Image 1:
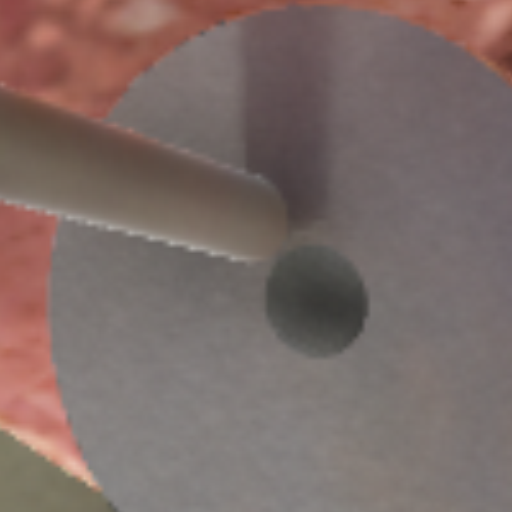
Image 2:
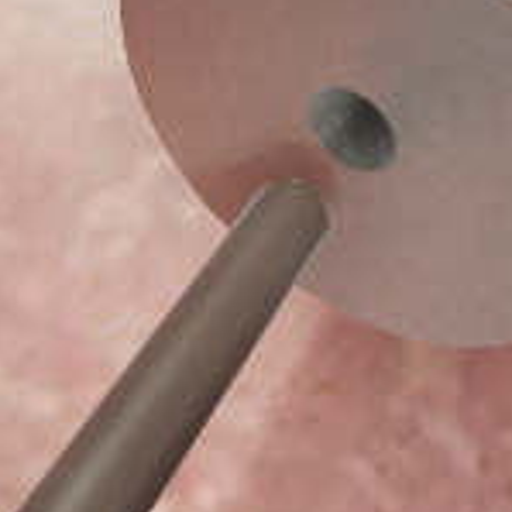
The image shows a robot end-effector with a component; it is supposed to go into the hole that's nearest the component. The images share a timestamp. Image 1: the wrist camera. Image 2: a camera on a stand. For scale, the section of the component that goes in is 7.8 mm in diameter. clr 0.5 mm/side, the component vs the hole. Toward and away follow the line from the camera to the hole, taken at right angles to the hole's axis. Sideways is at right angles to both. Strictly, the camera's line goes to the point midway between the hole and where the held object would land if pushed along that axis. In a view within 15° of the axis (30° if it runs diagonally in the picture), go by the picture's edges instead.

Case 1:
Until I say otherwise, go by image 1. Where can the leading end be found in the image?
(261, 221)
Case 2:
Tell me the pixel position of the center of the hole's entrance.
(315, 300)
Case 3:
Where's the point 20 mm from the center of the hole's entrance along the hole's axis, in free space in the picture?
(209, 239)
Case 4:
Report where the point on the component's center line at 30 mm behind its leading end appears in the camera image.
(73, 163)
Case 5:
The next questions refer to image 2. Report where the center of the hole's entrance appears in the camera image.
(351, 130)
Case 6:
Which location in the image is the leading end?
(303, 197)
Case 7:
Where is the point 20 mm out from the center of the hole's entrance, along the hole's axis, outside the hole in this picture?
(212, 282)
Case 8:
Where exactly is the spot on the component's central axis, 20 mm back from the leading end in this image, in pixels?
(188, 362)
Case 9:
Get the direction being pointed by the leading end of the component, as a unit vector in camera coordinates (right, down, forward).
[0.41, -0.65, 0.64]
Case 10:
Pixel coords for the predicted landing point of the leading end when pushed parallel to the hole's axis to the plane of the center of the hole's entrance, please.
(331, 167)
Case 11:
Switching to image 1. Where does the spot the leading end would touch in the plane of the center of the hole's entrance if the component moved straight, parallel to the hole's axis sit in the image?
(283, 235)
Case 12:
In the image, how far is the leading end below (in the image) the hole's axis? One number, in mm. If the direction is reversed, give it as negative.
-3
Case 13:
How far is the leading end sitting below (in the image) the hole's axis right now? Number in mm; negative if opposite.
-3
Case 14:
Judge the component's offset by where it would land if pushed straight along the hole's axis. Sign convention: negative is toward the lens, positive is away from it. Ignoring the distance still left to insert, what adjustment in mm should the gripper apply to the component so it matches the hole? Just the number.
-5
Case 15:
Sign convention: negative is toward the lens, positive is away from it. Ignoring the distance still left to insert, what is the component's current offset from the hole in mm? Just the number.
5
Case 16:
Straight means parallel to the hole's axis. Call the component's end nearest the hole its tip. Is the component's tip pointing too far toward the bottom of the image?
No
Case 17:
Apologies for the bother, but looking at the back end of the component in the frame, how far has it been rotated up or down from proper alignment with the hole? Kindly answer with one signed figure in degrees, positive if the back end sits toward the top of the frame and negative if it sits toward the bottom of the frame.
-7°
